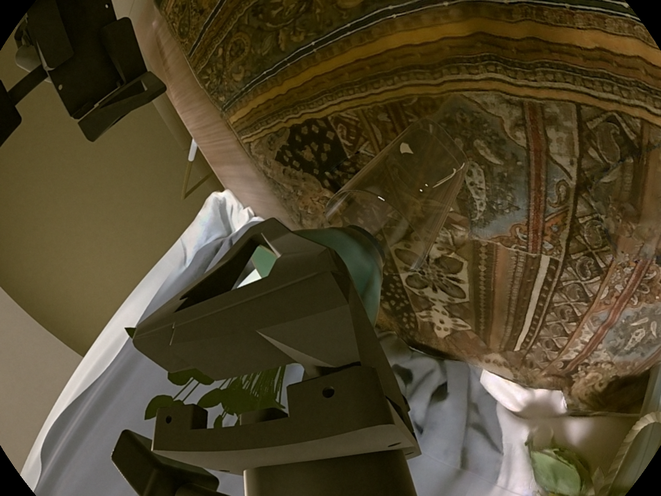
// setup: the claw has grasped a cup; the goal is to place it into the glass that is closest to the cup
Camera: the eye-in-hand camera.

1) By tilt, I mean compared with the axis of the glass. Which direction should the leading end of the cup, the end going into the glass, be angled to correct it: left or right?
left

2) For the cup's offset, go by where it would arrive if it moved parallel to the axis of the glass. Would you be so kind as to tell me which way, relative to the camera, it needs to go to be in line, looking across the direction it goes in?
Toward the camera
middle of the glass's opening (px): [371, 236]
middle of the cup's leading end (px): [363, 247]
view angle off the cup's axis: 60°
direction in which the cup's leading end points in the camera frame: [0.68, -0.60, 0.42]
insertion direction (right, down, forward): [0.57, -0.70, 0.43]
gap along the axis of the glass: 7.8 mm
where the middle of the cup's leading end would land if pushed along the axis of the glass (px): [369, 238]
